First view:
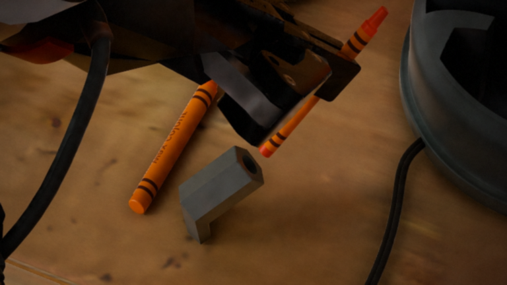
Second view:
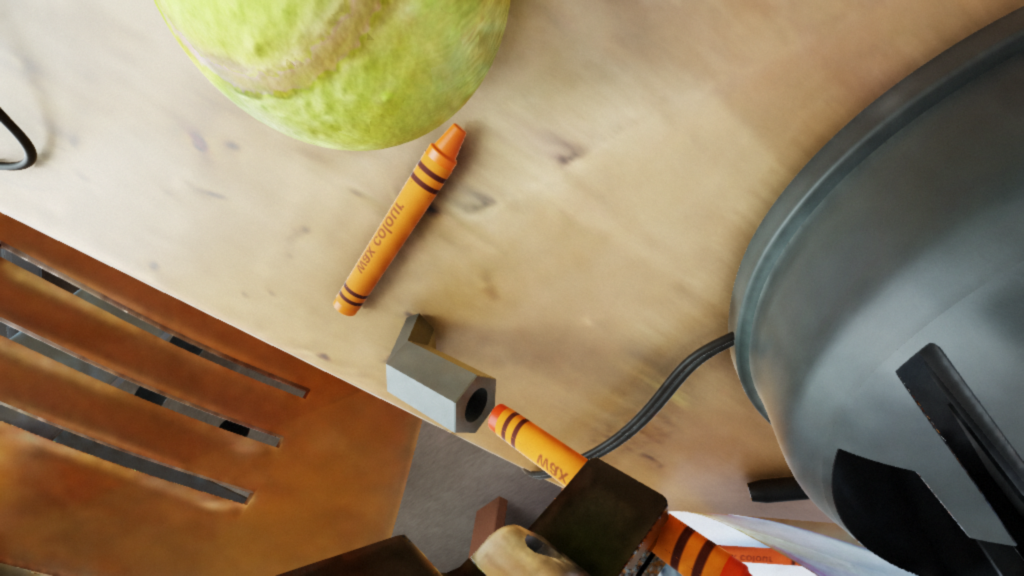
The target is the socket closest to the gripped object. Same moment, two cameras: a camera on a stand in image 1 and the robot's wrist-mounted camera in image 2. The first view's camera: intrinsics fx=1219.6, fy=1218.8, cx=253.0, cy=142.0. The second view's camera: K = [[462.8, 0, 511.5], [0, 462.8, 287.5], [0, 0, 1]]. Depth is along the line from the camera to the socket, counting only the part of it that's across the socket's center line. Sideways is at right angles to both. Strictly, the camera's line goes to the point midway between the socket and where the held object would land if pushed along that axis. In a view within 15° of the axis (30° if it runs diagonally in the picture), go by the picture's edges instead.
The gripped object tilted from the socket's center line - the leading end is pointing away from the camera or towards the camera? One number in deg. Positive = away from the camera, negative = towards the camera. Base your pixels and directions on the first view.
+3
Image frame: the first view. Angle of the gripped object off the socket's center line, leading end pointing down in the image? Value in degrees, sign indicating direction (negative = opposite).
+13
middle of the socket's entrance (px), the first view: (249, 164)
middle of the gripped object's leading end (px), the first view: (263, 152)
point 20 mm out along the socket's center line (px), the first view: (283, 139)
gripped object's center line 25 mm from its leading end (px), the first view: (297, 112)
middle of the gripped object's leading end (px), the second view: (495, 415)
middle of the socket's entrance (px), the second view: (476, 405)
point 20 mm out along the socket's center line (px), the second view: (525, 431)
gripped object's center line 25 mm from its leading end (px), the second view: (551, 454)
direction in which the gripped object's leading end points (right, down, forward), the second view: [-0.63, -0.22, 0.74]
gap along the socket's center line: 8.7 mm
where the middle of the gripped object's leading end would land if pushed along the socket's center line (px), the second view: (475, 404)
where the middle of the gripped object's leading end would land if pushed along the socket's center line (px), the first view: (248, 163)
